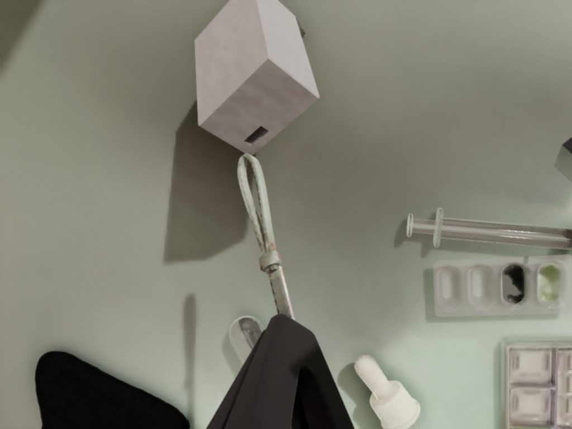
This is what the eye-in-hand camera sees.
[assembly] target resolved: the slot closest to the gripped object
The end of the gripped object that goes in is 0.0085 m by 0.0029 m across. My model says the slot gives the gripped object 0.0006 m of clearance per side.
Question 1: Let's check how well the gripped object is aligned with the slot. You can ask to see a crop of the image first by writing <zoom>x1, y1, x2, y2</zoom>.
<zoom>180, 60, 360, 240</zoom>
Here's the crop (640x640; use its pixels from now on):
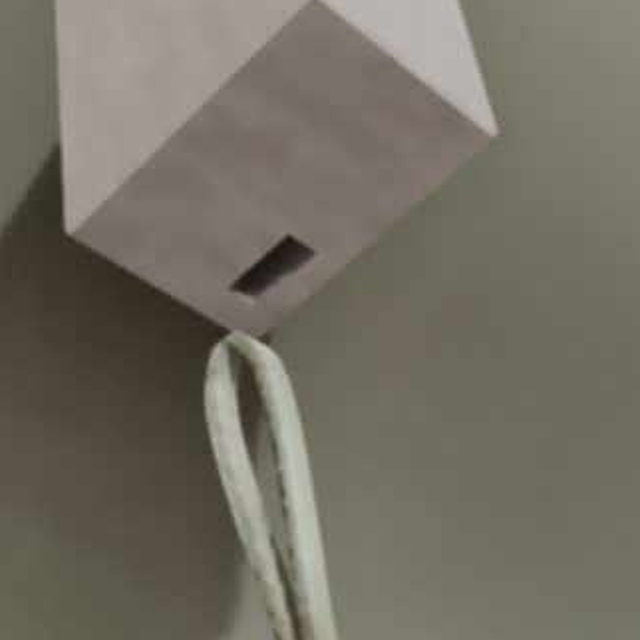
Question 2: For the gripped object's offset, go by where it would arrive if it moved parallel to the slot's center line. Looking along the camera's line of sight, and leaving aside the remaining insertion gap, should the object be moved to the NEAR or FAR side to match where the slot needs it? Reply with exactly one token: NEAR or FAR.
FAR
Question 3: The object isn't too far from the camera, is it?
No, it isn't.
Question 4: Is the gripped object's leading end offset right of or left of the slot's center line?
Left
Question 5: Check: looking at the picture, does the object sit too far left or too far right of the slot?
Too far left
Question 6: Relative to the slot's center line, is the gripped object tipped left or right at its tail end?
Right
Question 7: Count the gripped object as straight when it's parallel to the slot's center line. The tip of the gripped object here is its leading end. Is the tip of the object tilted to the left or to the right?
The tip is tilted to the left.
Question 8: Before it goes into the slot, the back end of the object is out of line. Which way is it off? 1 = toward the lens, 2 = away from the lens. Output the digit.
2
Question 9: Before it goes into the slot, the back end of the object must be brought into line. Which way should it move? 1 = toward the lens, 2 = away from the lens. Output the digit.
1
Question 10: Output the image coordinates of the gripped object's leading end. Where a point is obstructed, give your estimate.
(234,343)
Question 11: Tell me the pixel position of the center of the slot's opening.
(271,271)
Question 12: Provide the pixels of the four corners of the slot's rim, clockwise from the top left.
(226,289), (288,234), (316,252), (254,306)
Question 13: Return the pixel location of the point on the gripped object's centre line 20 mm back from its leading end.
(276,515)
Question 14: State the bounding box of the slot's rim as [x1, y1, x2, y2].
[226, 234, 316, 306]
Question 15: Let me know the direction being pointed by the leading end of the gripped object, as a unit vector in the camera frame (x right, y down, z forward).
[-0.23, -0.84, 0.49]
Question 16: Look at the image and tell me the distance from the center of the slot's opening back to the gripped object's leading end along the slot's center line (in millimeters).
16
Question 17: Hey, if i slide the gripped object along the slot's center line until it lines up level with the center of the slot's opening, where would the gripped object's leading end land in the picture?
(219,233)
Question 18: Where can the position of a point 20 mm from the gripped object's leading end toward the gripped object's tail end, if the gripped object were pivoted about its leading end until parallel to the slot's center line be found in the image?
(254,500)
